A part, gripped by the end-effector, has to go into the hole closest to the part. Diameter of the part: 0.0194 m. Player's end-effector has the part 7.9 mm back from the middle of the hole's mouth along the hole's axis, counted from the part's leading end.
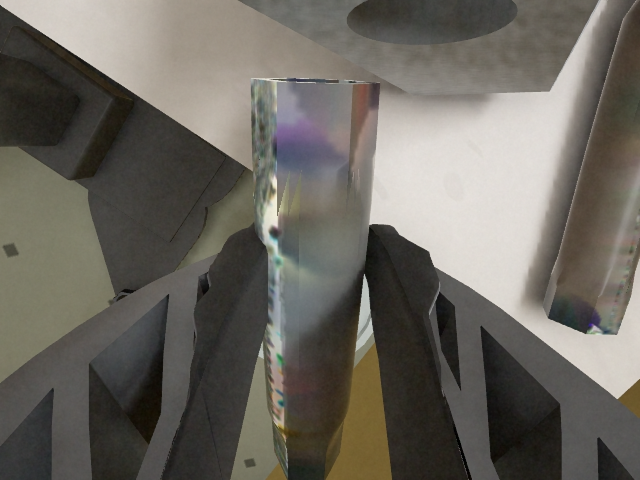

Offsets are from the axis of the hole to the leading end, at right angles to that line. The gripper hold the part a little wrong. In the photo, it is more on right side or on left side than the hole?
Left side

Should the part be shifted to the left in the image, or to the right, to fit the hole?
It should be shifted to the right.

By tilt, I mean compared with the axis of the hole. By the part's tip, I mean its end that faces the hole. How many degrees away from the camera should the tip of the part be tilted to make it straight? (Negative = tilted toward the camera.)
12°

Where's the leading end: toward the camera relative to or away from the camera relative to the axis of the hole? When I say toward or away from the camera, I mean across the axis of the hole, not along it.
toward

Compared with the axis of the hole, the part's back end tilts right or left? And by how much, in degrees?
left, 1°

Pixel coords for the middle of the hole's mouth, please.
[426, 22]

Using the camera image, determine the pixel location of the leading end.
[315, 80]

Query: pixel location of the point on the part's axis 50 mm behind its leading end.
[309, 345]

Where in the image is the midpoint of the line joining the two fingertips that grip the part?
[312, 255]

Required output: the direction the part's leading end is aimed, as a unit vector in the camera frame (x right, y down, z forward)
[0.03, -0.89, -0.46]

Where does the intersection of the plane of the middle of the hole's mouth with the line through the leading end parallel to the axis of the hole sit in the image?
[317, 16]

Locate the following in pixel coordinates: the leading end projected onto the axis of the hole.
[419, 85]
